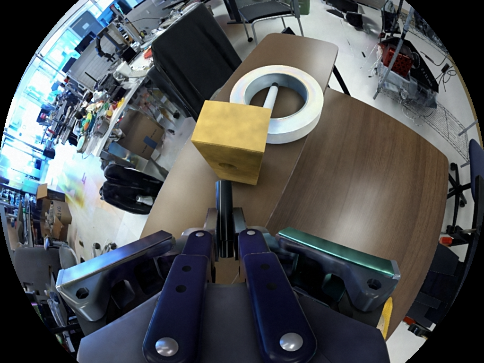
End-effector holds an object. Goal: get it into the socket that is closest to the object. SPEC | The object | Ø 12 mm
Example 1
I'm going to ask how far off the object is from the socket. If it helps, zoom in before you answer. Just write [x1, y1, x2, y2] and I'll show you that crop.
[180, 120, 300, 240]
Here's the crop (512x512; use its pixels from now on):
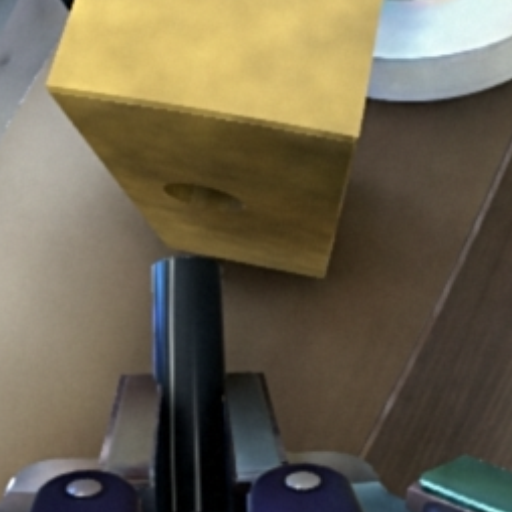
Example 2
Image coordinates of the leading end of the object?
(187, 266)
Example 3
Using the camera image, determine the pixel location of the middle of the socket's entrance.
(203, 197)
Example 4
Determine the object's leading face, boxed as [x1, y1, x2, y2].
[152, 255, 221, 276]
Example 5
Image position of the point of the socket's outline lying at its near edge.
(206, 186)
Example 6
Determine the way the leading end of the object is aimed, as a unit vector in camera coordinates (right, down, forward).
[-0.05, -0.95, 0.32]
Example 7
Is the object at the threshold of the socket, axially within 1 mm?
No
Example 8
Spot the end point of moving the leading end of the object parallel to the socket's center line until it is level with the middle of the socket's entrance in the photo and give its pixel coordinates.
(204, 194)
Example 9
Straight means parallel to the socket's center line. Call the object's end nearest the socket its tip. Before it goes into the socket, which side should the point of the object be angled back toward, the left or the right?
It should be angled back toward the right.
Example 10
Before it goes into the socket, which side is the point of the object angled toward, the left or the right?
It's angled toward the left.
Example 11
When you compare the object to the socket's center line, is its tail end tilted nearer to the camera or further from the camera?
Nearer
